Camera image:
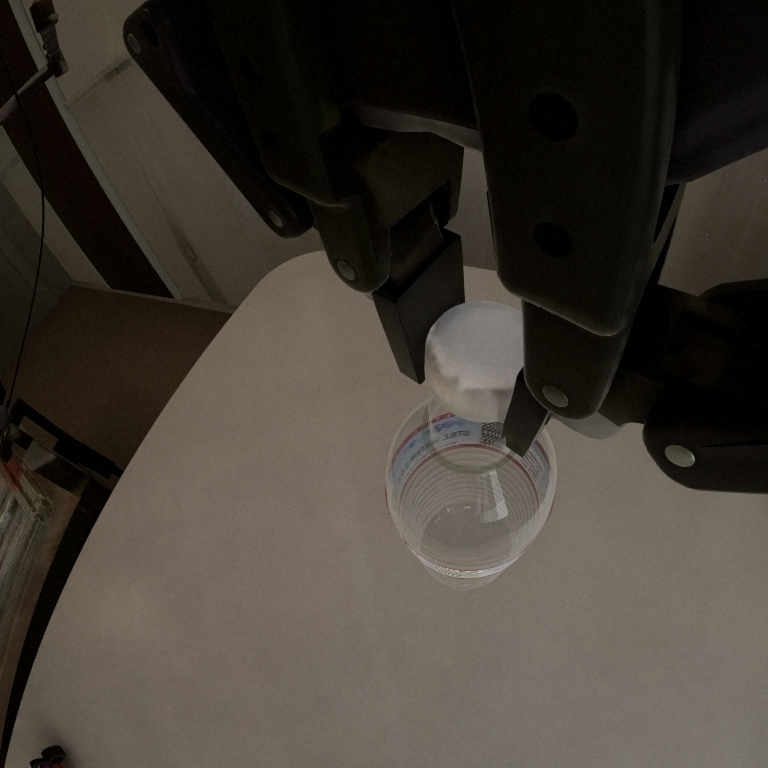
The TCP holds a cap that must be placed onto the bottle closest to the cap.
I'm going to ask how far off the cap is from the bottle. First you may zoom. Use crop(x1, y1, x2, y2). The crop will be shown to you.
crop(330, 280, 550, 500)
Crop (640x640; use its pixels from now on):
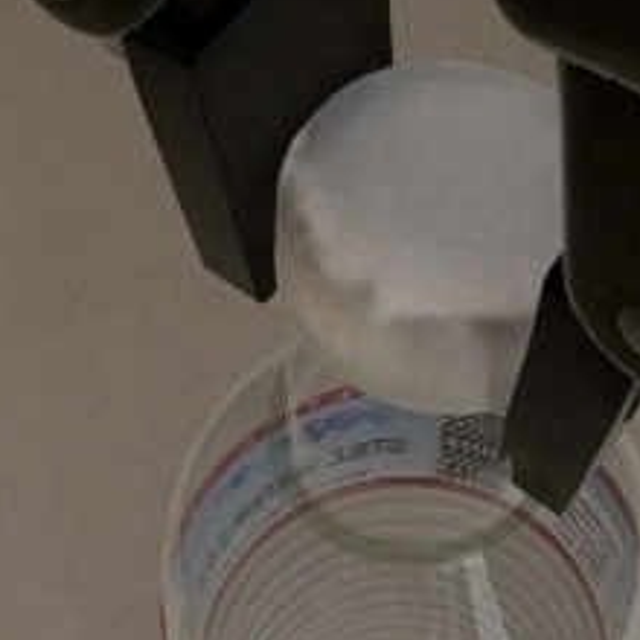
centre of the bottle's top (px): (418, 362)
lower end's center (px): (443, 266)
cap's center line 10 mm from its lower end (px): (456, 193)
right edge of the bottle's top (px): (554, 368)
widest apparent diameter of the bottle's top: 270 px
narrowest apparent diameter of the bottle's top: 231 px
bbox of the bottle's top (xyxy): [284, 253, 553, 485]
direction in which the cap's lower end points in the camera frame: [0.11, 0.53, 0.84]
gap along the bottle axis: 3 mm
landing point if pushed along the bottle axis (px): (442, 285)
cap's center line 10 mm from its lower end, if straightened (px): (446, 189)
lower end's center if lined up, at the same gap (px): (419, 343)
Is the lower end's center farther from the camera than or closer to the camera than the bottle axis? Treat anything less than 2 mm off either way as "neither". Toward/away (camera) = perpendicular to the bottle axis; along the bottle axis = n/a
farther
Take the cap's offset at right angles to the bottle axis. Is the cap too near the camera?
No
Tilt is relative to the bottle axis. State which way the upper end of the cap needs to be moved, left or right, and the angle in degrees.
Left, 4 degrees
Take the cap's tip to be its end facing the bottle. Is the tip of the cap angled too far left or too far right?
Too far left
